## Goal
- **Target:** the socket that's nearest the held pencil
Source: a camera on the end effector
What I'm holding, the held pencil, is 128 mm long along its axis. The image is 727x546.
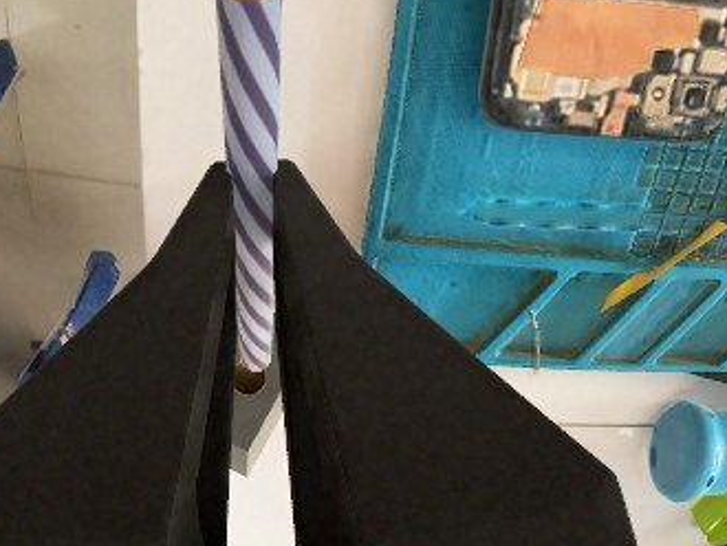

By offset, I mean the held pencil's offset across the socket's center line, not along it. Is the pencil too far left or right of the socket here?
right
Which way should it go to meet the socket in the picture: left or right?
Left
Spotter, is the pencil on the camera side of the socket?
Yes
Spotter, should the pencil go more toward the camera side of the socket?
No
